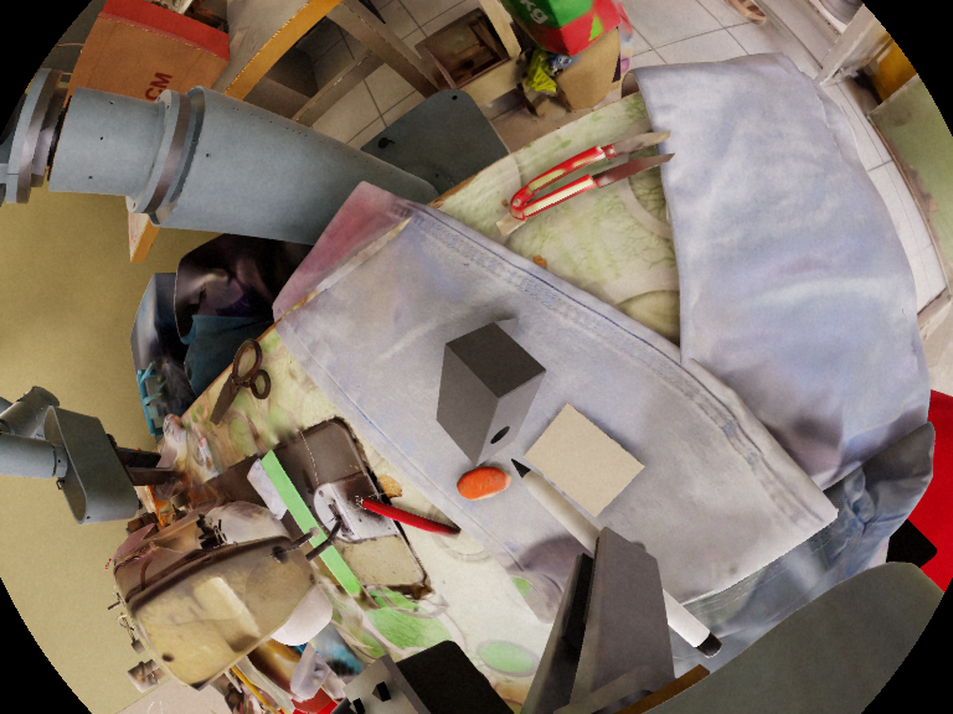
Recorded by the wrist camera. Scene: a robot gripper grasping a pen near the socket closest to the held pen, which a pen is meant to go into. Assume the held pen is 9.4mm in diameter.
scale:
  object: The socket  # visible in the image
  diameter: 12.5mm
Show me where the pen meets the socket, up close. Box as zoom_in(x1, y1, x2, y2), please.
zoom_in(450, 380, 580, 510)
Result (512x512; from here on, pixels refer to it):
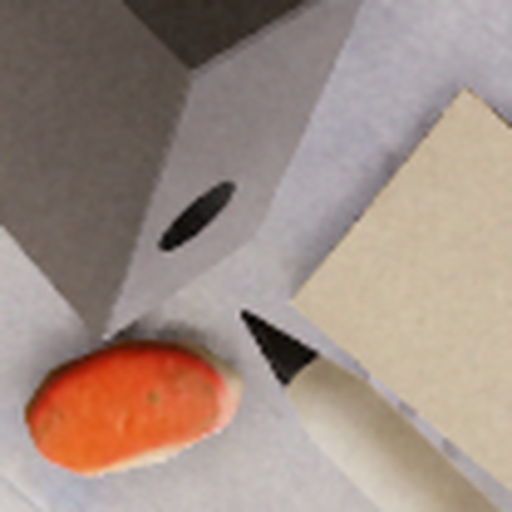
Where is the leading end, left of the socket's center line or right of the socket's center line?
left
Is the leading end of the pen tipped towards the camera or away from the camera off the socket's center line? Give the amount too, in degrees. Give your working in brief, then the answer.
If it were straight, the pen would be seen about 78° from end-on
It's seen about 70° from end-on
Its tail end leans 78 - 70 = 8° towards the camera, so its leading end points away from the camera
=> 8 deg away
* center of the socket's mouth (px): (197, 216)
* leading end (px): (241, 310)
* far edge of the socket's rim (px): (206, 227)
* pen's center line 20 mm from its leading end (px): (351, 421)
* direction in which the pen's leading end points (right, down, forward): [-0.61, -0.54, 0.58]
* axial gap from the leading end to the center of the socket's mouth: 12.7 mm
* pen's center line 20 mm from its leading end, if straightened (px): (350, 428)
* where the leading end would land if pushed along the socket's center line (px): (174, 237)
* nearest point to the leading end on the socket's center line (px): (264, 289)
